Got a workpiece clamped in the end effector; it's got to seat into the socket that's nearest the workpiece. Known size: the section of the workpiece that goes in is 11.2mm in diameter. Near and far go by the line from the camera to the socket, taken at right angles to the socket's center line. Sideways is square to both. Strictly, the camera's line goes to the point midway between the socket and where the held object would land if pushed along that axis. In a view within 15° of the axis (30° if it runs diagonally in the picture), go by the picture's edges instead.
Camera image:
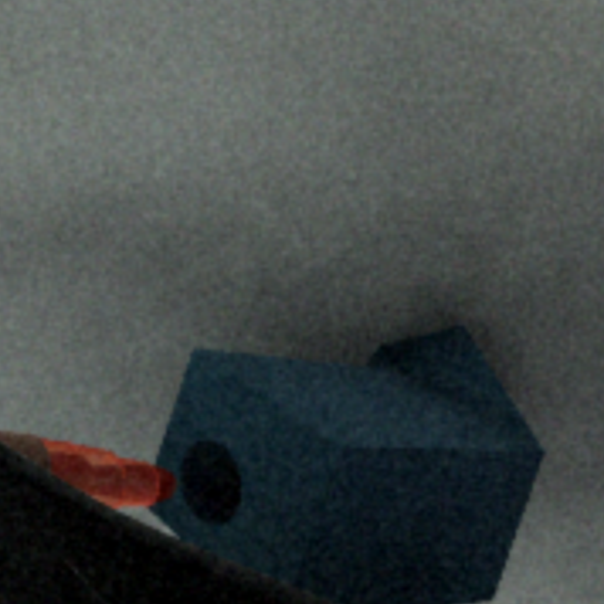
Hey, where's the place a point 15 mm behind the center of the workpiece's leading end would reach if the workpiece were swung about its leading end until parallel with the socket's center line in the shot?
(101, 485)
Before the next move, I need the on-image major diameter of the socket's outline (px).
87 px
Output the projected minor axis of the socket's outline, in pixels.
60 px
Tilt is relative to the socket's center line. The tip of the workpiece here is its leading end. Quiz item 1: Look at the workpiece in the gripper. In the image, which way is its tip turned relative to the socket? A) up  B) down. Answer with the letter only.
B
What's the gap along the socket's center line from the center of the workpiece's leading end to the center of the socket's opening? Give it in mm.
7.9 mm
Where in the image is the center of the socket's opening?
(210, 481)
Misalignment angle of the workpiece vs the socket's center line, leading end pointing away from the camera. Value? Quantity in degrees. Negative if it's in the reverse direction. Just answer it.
-3.8
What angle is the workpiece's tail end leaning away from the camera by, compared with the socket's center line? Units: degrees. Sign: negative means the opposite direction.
3.8
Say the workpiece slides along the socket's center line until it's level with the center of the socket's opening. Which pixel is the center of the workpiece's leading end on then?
(210, 484)
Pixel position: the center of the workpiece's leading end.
(175, 484)
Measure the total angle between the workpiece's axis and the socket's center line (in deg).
4.7 deg
